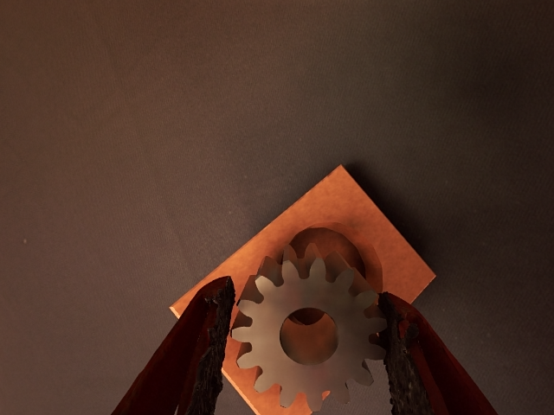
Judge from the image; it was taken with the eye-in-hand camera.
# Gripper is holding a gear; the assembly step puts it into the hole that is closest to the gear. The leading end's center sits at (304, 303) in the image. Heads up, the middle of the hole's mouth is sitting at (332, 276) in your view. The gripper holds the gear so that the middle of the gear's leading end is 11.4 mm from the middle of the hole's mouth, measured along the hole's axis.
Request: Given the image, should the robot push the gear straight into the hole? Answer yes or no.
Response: No. Swing the gear's rear end 16.6° up in the image and 10.8° farther from the camera, pivoting on its leading end. Move the gear 0.0110 m up in the image and 0.0134 m farther from the camera. Then push it straight in.
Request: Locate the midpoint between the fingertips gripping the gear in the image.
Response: (306, 302)
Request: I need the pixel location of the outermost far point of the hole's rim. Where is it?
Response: (383, 283)
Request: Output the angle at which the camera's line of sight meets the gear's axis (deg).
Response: 20.0°
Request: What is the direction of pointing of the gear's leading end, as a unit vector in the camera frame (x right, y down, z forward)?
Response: [0.04, -0.06, 1.00]
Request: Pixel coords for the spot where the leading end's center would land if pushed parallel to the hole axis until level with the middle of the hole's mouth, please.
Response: (296, 300)
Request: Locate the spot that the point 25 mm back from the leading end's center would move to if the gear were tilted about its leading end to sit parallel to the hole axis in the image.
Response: (329, 311)
